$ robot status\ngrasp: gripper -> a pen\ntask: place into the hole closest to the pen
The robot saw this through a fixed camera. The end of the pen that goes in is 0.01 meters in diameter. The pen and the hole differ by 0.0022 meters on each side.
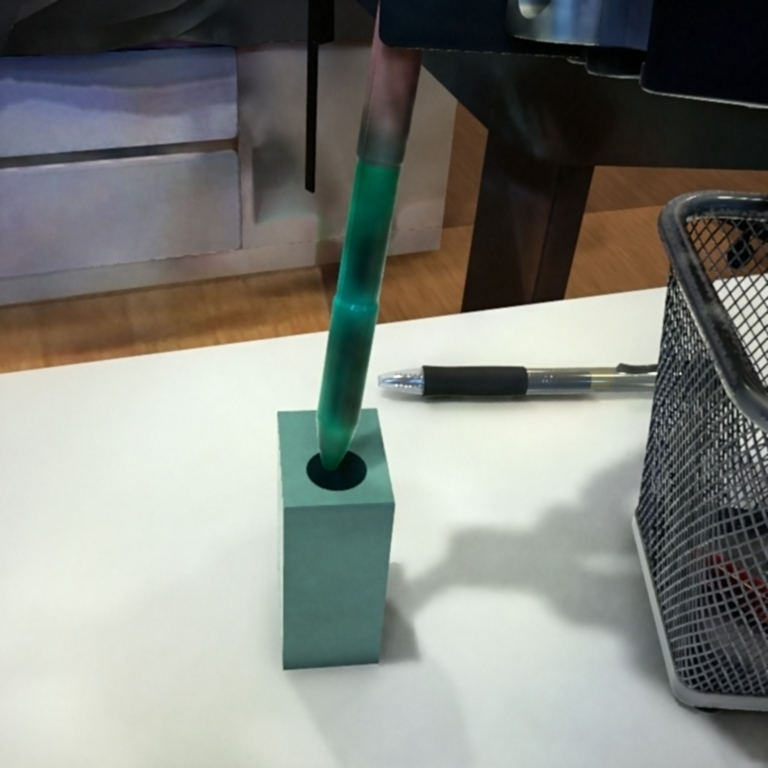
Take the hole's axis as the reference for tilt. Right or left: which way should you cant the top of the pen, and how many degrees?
Left, 5.7 degrees

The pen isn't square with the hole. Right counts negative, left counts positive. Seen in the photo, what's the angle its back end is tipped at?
-5.7°

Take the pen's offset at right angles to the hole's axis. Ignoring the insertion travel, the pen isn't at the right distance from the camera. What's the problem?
It's too close to the camera.

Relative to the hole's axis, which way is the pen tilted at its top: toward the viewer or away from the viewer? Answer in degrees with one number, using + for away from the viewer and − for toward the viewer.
12.7

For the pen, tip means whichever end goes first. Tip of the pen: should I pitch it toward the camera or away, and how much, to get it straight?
Away, 12.7°

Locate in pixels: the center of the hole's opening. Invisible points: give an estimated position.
(336, 469)

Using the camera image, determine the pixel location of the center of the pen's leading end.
(329, 467)

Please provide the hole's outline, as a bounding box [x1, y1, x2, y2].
[306, 448, 367, 491]

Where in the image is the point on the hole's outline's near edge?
(335, 491)

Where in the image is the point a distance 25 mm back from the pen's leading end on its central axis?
(344, 372)

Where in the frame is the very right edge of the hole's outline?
(367, 470)

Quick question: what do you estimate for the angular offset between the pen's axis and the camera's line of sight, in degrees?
59.4

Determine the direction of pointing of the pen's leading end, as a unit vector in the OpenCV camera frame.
[-0.16, 0.89, 0.42]

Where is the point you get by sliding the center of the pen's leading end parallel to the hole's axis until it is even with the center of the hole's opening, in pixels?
(329, 471)

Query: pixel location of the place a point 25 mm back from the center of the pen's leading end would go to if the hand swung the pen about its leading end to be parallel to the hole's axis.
(333, 384)
